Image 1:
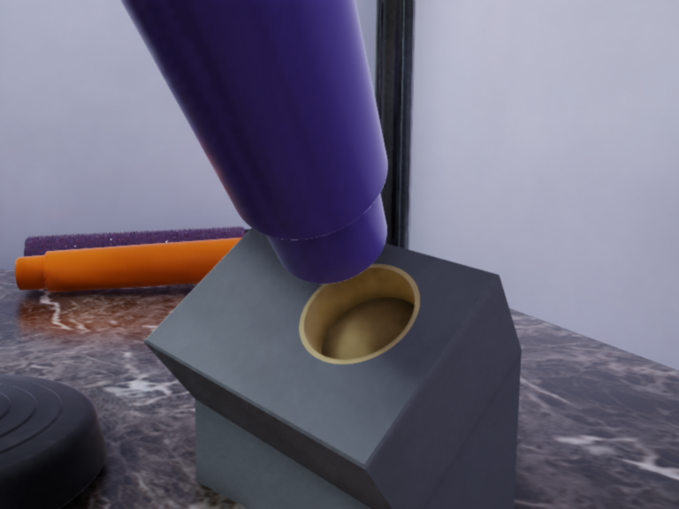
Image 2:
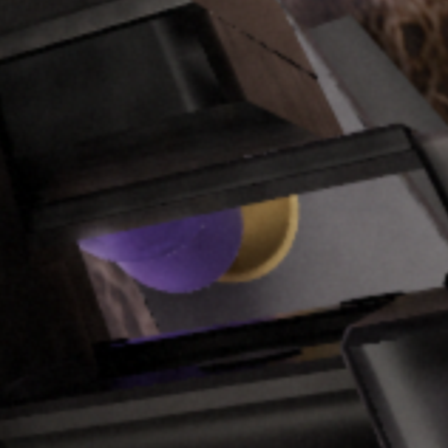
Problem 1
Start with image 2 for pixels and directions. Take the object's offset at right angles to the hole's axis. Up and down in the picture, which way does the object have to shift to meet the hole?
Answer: Up

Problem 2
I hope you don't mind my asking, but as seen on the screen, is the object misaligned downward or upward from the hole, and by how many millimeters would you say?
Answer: Downward, 7.5 mm

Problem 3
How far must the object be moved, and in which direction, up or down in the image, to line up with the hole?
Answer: 7.5 mm up

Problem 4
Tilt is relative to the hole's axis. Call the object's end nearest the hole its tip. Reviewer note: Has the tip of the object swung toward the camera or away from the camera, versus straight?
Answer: The tip has swung 9° toward the camera.

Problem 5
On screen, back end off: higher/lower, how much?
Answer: Higher, 10°
